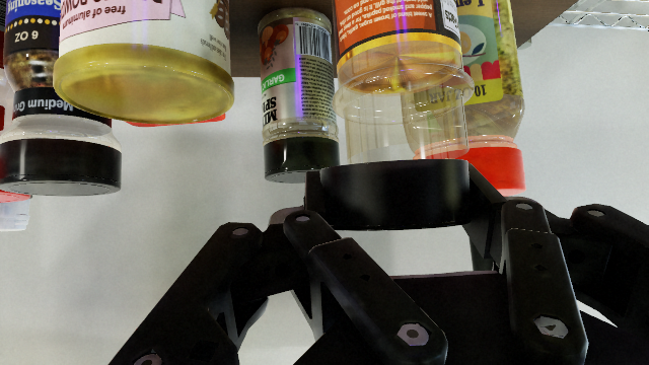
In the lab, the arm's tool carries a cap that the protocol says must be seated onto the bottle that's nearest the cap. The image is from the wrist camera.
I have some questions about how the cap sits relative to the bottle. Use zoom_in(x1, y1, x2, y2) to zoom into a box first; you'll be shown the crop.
zoom_in(270, 0, 590, 320)
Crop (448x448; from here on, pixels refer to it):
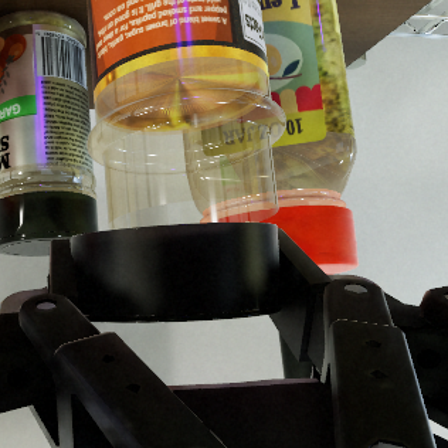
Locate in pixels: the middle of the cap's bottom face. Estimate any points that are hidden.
(170, 232)
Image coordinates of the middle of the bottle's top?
(184, 149)
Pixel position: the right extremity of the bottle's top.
(281, 137)
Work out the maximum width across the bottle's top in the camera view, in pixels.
190
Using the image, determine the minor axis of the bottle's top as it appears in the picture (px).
60
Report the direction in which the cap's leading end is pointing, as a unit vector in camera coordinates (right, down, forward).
[-0.05, -1.00, 0.04]
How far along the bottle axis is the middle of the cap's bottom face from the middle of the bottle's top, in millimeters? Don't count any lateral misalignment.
24.0 mm
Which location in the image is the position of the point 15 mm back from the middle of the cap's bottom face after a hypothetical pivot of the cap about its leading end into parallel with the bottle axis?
(175, 286)
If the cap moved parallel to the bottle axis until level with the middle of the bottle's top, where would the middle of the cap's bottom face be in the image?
(163, 149)
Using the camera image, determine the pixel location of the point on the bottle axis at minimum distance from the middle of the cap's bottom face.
(192, 232)
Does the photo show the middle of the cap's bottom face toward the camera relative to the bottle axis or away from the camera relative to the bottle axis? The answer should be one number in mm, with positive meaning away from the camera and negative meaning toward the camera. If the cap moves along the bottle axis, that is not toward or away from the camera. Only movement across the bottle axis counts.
-2.3
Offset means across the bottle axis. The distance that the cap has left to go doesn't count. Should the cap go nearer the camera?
No
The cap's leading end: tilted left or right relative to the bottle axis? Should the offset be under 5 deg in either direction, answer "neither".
neither
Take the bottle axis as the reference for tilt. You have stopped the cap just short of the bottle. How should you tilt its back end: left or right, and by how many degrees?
Right, 2.0°
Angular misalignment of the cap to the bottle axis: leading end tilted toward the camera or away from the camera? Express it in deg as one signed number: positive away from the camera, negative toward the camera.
-6.5
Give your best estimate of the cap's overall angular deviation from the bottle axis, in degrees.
6.8
